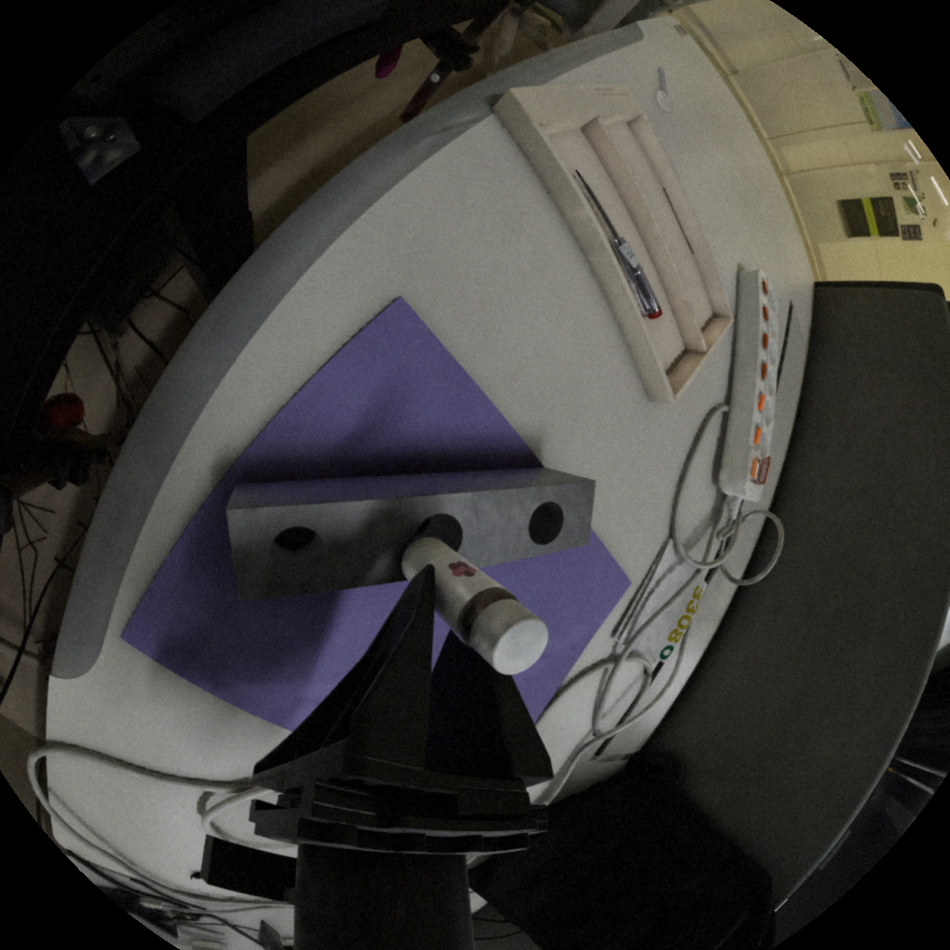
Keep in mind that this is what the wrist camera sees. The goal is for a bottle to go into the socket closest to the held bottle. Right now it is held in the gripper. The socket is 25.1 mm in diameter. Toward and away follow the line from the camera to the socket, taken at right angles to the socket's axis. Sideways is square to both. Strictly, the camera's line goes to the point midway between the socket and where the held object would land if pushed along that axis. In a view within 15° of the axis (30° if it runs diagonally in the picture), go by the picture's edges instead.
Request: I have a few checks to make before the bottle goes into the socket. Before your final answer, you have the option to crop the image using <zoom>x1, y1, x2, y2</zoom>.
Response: <zoom>350, 460, 540, 650</zoom>
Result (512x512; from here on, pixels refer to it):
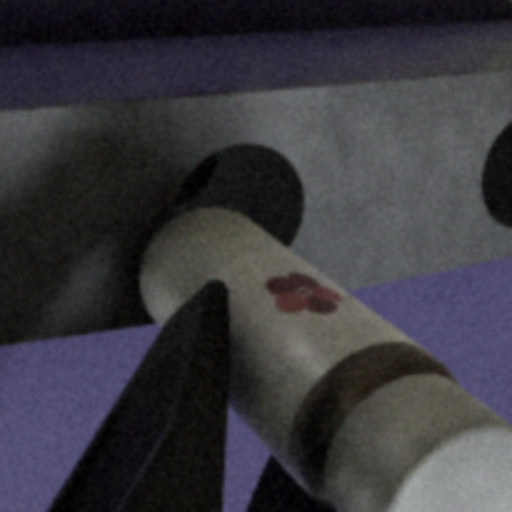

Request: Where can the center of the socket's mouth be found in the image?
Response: (240, 213)

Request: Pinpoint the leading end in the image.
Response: (200, 268)

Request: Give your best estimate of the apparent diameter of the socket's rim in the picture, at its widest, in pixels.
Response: 144

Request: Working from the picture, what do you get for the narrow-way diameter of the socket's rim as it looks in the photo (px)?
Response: 123

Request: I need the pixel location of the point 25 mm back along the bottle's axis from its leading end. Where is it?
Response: (262, 326)

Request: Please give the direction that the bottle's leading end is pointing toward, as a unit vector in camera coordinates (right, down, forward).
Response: [-0.49, -0.17, 0.86]

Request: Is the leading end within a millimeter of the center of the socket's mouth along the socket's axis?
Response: Yes

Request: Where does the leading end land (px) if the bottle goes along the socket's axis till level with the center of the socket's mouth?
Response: (199, 266)

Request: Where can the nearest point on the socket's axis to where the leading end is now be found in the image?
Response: (241, 214)

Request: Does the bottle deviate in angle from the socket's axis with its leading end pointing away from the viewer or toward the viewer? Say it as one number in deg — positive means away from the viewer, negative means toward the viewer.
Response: 0

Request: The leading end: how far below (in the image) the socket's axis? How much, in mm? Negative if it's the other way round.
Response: +11.8

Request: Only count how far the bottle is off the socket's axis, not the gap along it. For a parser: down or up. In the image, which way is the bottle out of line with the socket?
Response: down
